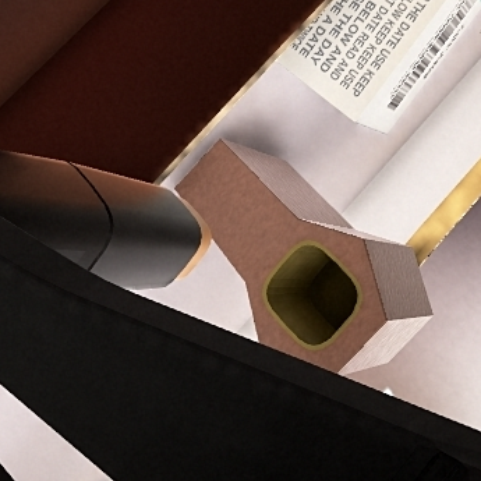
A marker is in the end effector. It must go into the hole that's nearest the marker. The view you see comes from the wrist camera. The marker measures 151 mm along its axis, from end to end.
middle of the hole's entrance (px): [311, 294]
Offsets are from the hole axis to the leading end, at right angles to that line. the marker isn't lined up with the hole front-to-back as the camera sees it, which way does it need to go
back, away from the camera
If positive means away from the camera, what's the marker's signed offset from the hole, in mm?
-11.8 mm
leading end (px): [178, 238]
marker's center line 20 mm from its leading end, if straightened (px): [114, 231]
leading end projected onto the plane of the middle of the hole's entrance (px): [357, 257]
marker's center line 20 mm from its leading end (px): [103, 231]
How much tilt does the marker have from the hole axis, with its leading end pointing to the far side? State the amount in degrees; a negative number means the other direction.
-5
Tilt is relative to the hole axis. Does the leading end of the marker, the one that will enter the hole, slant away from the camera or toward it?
toward
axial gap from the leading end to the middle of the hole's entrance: 101.0 mm
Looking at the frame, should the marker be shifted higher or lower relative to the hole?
Lower
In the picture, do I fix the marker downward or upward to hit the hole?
Fix it downward in the picture.
